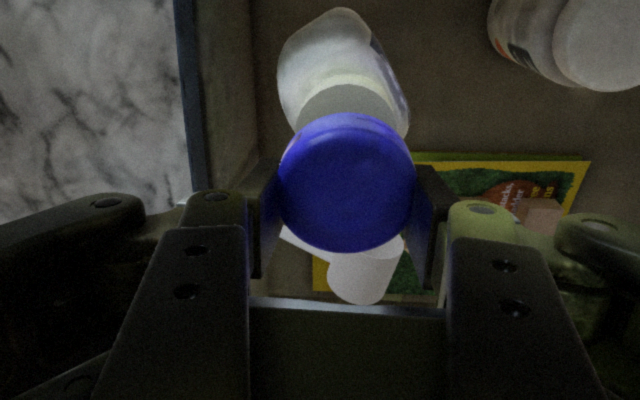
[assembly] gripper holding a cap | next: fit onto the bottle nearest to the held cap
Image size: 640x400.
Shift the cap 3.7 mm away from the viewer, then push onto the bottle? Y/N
No. That move goes the wrong way. Move the cap 3.7 mm toward the viewer. Then slide it straight on.
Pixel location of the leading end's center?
(345, 173)
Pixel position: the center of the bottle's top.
(345, 135)
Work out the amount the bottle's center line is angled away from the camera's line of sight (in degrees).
20 degrees
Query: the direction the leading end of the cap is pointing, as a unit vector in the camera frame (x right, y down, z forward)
[0.05, -0.50, 0.87]
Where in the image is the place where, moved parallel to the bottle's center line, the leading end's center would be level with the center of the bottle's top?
(345, 144)
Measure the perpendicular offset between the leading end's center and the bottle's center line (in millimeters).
3.7 mm
